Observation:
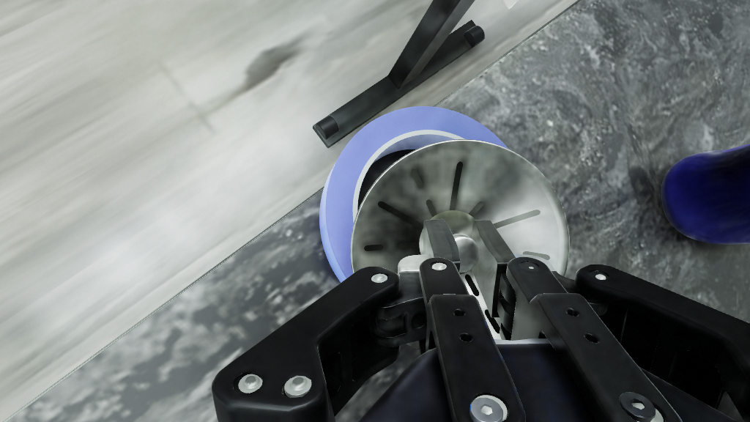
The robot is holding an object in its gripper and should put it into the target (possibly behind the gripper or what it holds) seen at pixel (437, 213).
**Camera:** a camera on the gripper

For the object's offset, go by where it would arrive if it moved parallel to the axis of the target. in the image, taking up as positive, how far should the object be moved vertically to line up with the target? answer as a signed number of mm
+14.2 mm
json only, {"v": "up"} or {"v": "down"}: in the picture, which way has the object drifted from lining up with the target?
{"v": "down"}
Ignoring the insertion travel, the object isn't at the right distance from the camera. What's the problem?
It's too close to the camera.
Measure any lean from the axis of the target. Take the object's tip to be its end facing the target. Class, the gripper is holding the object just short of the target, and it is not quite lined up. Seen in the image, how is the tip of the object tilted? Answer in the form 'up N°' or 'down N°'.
up 11.5°
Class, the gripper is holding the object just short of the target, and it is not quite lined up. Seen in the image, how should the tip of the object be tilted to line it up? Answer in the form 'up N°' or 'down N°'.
down 11.5°
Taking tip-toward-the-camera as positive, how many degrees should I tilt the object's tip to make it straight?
16.4 degrees
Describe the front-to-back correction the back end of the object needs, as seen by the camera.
Leaning away from the camera
